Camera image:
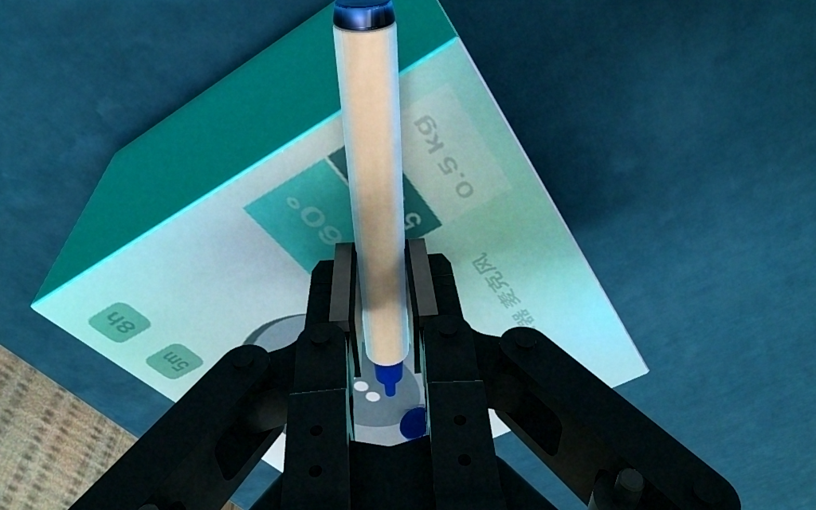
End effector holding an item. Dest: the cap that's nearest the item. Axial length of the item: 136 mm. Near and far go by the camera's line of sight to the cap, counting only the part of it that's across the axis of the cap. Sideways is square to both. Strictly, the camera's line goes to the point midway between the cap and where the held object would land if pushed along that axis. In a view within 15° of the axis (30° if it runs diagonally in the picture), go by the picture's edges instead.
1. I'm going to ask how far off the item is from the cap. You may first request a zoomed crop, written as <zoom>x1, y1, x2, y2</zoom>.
<zoom>300, 330, 480, 510</zoom>
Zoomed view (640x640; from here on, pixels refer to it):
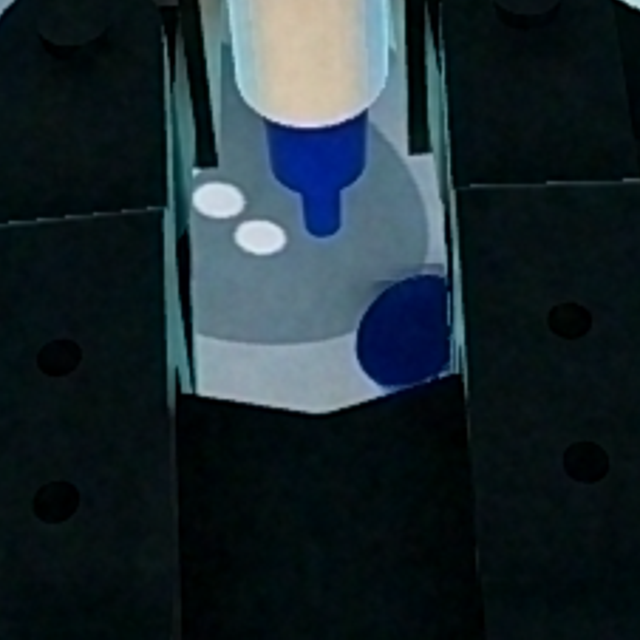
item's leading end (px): (322, 222)
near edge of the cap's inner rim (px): (441, 368)
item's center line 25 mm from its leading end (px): (310, 51)
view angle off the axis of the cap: 40°
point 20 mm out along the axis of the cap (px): (338, 229)
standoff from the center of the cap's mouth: 24.3 mm
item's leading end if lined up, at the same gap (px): (321, 206)
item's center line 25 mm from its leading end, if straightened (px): (214, 76)
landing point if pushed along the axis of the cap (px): (414, 345)
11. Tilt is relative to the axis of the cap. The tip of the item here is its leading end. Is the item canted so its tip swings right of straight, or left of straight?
Left
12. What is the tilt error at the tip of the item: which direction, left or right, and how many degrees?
Left, 20°
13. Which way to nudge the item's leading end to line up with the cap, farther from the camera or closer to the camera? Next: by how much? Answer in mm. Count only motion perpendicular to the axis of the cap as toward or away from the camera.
farther, 1.8 mm
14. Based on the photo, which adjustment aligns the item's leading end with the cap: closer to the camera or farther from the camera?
farther
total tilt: 22°
